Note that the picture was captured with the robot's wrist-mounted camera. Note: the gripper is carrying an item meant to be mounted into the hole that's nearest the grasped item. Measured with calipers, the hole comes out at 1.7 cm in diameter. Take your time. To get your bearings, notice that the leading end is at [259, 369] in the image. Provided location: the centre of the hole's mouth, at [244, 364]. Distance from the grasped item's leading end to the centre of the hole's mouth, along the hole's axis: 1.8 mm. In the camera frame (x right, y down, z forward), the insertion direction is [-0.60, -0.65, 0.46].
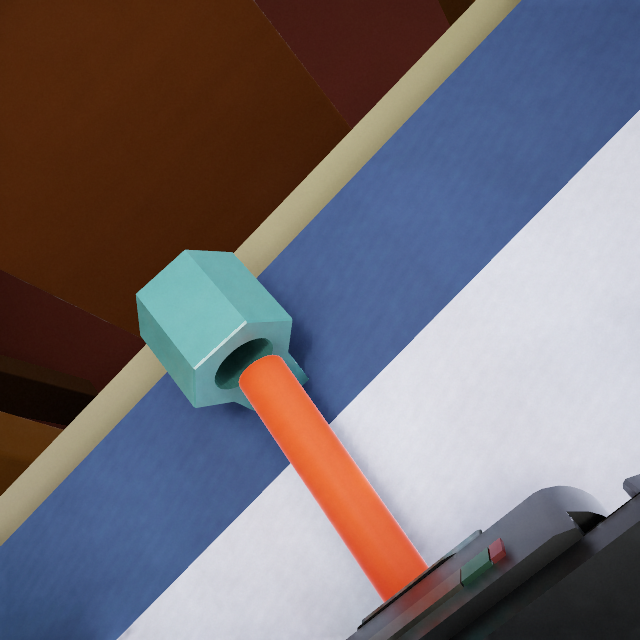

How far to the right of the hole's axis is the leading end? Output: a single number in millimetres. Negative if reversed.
2
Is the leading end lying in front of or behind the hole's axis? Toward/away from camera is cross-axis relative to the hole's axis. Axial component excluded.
behind
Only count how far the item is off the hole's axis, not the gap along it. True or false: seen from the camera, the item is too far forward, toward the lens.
False
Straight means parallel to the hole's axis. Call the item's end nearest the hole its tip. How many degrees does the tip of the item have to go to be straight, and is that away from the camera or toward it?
3°, away from the camera
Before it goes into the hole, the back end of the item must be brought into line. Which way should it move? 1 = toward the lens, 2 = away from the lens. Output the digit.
1
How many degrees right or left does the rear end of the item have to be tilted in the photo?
5° right.
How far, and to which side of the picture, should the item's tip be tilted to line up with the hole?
5° to the left
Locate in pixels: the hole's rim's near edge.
[233, 350]
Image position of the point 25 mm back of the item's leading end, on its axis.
[314, 450]
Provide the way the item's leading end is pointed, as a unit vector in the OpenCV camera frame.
[-0.55, -0.72, 0.42]
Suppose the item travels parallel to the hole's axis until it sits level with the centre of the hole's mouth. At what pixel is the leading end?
[254, 364]
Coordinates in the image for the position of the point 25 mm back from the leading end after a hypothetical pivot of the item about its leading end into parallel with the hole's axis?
[320, 443]
